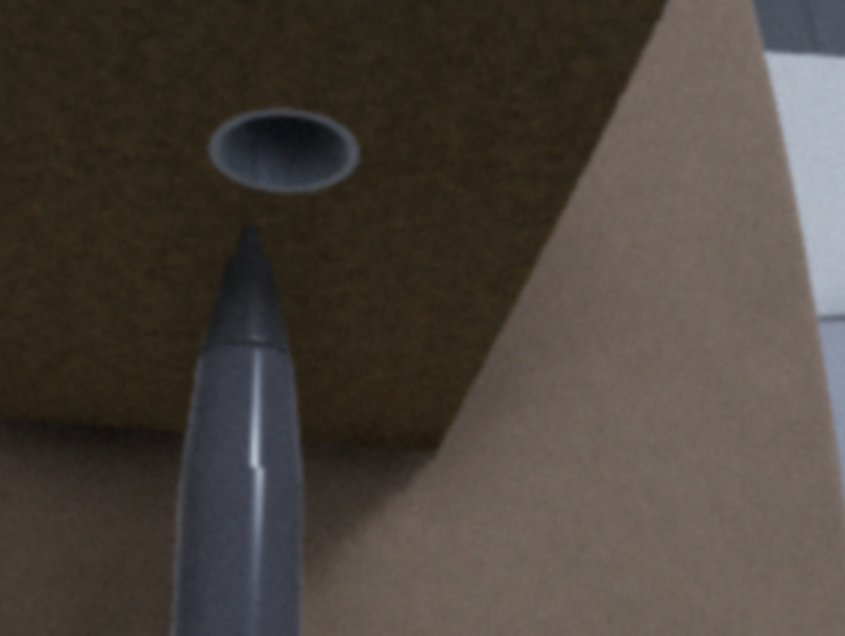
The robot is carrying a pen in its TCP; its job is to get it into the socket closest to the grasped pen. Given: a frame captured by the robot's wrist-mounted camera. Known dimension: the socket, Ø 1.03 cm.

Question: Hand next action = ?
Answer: Tilt the pen's rear end 3° toward the viewer, pivoting on its leading end. Shift the pen 2.4 mm to the right and 4.0 mm toward the viewer. Then slide it straight in.
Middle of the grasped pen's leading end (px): (249, 223)
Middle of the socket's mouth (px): (283, 152)
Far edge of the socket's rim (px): (281, 187)
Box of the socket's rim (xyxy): [218, 115, 349, 187]
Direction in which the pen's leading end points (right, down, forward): [0.03, -0.91, 0.42]
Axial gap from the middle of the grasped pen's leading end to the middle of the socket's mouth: 4.3 mm
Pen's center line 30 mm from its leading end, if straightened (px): (229, 585)
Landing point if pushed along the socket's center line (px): (252, 177)
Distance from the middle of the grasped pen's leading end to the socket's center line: 4.7 mm
